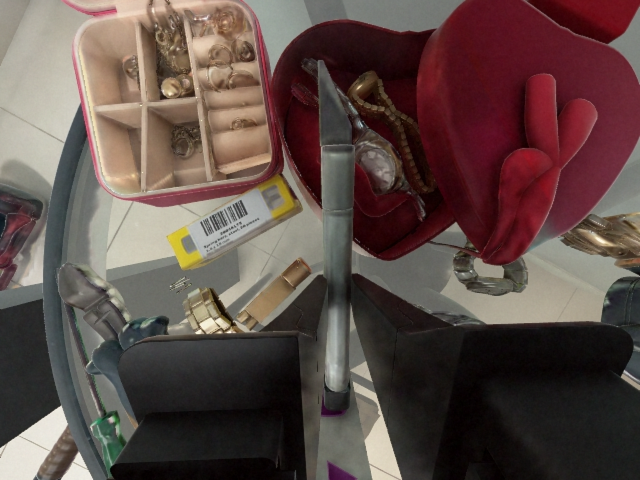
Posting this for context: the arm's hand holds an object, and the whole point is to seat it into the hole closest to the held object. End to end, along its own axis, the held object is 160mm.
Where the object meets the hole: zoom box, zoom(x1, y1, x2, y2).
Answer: zoom(280, 350, 410, 480)
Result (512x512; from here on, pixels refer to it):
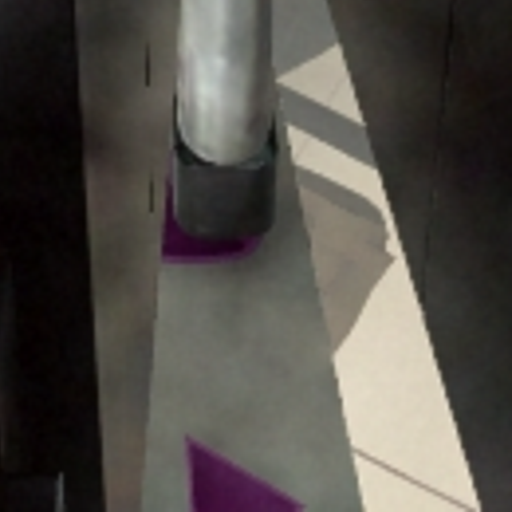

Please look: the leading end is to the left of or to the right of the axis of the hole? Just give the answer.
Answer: right

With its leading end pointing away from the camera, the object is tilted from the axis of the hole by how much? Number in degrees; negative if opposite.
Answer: -1

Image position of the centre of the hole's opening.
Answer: [199, 201]

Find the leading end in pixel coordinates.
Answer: [223, 195]

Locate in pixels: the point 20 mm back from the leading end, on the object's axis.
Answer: [224, 90]

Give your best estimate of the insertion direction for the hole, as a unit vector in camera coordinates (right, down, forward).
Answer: [0.04, 0.94, 0.34]

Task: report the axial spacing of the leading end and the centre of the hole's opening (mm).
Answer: 1.8

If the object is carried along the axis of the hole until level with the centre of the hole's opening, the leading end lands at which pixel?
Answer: [224, 204]

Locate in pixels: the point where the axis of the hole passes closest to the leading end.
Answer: [198, 192]
